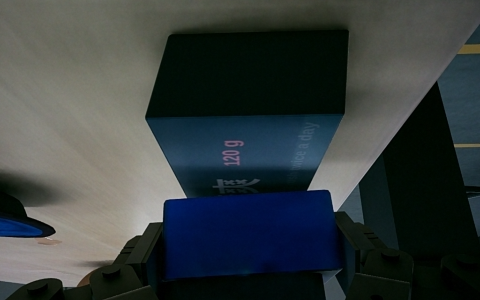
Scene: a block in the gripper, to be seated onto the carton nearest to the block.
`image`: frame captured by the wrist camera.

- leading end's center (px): [246, 218]
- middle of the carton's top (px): [245, 202]
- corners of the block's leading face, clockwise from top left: [159, 198], [330, 187], [308, 233], [186, 240]
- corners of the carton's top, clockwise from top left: [141, 116], [347, 114], [286, 235], [206, 236]
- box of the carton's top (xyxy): [141, 114, 347, 236]
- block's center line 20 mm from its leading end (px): [249, 263]
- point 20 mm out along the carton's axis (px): [246, 246]
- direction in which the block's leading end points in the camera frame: [-0.05, -0.88, 0.47]
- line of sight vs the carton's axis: 74 deg
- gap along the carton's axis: 7.6 mm
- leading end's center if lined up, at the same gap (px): [245, 218]
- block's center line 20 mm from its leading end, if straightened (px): [246, 264]
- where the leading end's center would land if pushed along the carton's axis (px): [246, 202]

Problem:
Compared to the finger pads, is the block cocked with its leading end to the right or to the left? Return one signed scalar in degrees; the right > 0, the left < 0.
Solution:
0

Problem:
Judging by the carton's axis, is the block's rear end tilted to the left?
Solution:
no

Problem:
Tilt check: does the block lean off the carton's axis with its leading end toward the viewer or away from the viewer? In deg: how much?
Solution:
4 deg away

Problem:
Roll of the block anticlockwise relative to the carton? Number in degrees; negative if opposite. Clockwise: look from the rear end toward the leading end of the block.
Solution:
1

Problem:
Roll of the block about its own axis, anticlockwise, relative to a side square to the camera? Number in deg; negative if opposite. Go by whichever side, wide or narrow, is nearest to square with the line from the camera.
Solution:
0
